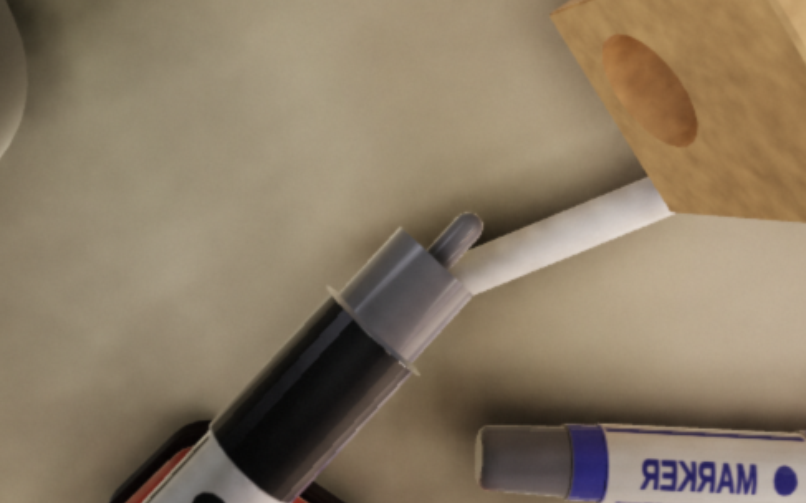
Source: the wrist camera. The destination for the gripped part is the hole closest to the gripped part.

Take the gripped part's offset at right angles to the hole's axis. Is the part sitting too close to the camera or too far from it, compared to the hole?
Too far

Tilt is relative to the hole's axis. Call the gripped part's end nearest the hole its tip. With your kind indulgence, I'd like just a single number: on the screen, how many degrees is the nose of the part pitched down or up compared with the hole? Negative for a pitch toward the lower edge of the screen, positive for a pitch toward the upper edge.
+11°

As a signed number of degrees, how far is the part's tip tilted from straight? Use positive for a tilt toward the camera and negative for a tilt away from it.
+10°

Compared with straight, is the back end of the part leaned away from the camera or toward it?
Away from the camera

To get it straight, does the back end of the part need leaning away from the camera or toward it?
Toward the camera
